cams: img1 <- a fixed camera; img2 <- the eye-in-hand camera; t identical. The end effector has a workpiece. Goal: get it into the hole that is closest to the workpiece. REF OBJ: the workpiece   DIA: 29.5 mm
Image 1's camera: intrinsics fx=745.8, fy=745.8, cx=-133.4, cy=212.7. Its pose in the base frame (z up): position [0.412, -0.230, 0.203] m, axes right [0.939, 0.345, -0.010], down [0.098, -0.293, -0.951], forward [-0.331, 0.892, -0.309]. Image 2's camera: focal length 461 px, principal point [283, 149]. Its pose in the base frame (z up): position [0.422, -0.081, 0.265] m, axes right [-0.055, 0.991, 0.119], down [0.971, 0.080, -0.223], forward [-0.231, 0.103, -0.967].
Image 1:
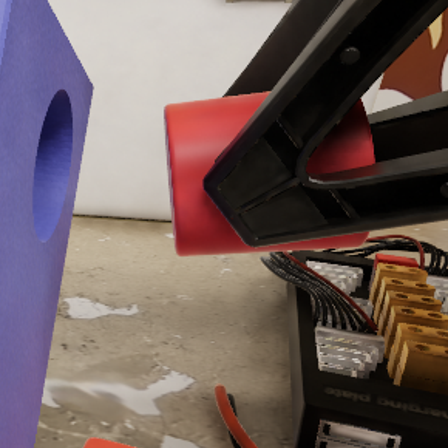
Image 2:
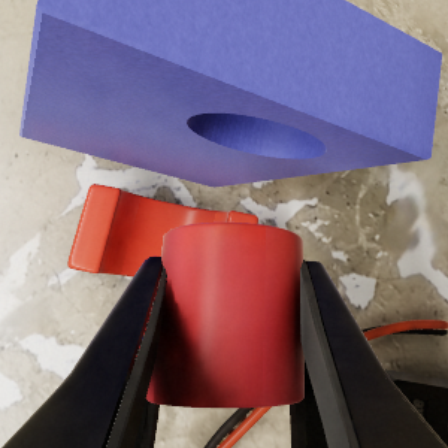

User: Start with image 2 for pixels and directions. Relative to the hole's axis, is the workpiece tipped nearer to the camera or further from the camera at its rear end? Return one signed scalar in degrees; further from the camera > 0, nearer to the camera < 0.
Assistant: -10

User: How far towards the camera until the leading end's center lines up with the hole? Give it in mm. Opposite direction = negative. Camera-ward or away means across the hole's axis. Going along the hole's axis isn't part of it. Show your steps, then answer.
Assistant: Image 2: leading end at [234, 238], hole at [257, 138]
Image 1: leading end at [169, 180], hole at [54, 166]
Let g be the gap along the axis, d the offset away from image 2's camera, and s the offset to the right in image 2
s ≈ -0.4 mm
In image 2 it looks 21.8 mm out along the axis: 0.97 g + 0.25 d = 21.8
In image 1 it looks 0.3 mm across the axis (down is positive): 0.97 d - 0.26 s = 0.3
Solving: g = 22.4 mm, d = 0.2 mm
So: 0.2

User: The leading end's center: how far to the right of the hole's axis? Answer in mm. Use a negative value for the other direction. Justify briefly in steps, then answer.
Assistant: Leading end at [234, 238], hole at [257, 138]
Gap along the axis ≈ 22.5 mm
Pushed straight in, it lands at [255, 138]
Its miss has a component of 2.0 px to the left
Scale that way ≈ 4.45 px/mm
Offset = 2.0 / 4.45 = 0.4 mm
So: -0.4

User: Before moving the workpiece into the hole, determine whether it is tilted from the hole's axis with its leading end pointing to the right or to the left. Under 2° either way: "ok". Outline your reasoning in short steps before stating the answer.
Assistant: Leading end at [234, 238]
30 mm back along its center line: [226, 396]
If it were straight, that would be at [202, 389]
The difference has a component of 23.7 px to the right
At about 5.19 px/mm, that's 23.7 / 5.19 = 4.6 mm
Its rear end leans asin(4.6 / 30) = 9° that way, so its leading end points to the left
So: Left
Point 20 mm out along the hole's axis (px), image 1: [156, 177]
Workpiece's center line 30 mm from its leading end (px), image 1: [350, 165]
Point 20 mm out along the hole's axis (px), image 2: [238, 227]
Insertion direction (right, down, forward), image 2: [0.18, -0.95, 0.24]
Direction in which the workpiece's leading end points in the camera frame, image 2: [0.01, -0.92, 0.39]
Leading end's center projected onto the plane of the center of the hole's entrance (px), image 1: [53, 168]

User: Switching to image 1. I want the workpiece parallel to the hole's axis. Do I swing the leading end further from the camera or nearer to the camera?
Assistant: Further
